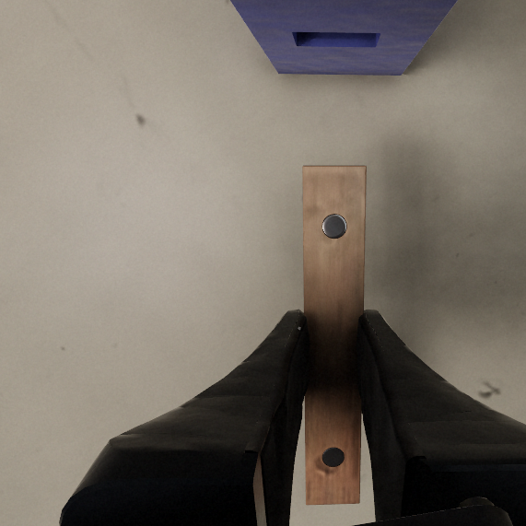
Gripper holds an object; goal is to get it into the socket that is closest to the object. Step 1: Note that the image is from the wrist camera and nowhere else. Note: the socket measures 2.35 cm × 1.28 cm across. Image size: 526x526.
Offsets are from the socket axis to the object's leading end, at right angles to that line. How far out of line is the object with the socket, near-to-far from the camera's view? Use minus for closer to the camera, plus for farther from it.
-6 mm

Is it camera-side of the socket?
Yes.

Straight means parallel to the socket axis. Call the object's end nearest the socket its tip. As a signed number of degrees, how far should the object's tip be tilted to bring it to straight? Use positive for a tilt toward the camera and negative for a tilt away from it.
+3°

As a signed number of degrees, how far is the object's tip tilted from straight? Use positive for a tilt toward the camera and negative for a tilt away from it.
-3°

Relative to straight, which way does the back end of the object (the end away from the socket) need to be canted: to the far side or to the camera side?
Far side
